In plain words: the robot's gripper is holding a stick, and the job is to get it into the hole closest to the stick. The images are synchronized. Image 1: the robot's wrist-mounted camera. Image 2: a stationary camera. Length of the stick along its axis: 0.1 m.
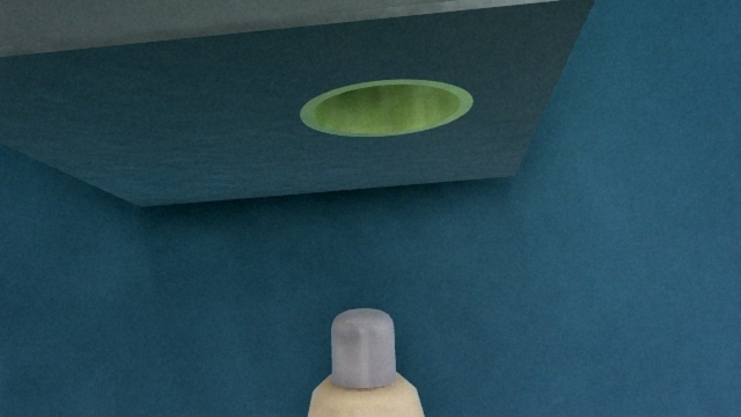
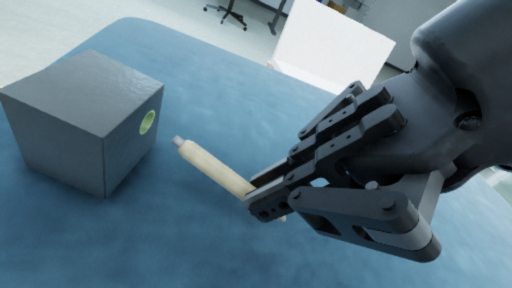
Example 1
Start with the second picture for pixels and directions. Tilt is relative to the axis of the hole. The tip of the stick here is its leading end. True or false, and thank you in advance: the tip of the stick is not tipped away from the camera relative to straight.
True
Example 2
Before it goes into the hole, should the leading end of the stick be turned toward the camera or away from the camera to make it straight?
away
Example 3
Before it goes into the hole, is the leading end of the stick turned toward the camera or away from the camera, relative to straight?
toward
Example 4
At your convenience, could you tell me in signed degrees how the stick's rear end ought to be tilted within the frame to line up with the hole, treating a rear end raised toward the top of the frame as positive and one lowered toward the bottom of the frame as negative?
+11.8°
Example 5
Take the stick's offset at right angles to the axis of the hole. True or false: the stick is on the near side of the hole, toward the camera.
True
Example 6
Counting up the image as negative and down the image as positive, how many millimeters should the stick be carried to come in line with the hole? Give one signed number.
-2 mm
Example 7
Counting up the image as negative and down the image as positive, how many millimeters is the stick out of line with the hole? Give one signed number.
+2 mm
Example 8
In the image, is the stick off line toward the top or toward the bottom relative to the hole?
Toward the bottom
